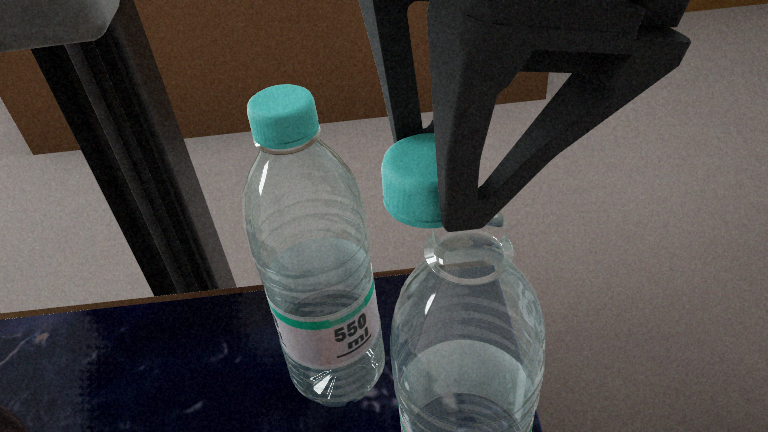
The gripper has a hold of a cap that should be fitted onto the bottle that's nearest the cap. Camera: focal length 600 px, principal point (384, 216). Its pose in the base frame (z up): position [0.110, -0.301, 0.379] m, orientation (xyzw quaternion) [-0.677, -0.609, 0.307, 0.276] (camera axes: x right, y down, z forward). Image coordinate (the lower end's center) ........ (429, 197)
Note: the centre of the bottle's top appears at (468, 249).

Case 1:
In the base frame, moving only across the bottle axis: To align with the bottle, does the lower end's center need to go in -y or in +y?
+y

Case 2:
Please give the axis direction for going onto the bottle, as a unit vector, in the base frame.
[0.00, 0.00, -1.00]

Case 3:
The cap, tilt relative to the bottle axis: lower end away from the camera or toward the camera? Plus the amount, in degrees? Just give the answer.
0 degrees

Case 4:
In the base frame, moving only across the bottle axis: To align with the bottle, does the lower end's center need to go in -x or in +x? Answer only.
+x

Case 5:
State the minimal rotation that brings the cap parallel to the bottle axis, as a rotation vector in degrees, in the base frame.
[1, -1, 0]

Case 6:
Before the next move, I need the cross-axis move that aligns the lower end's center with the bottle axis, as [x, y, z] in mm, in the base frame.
[2.4, 13.0, 0.0]

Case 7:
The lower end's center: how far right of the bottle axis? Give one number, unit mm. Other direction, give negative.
-13.2

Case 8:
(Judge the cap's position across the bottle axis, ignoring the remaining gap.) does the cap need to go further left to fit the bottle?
no
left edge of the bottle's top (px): (423, 249)
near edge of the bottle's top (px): (469, 282)
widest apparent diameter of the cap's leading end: 94 px
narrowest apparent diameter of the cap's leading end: 60 px
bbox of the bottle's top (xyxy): [424, 219, 513, 281]
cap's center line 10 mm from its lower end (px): (429, 173)
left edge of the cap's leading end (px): (383, 197)
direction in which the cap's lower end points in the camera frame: [0.07, 0.74, 0.67]
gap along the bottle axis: 24.2 mm
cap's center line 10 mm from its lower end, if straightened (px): (429, 173)
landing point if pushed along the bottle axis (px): (431, 248)
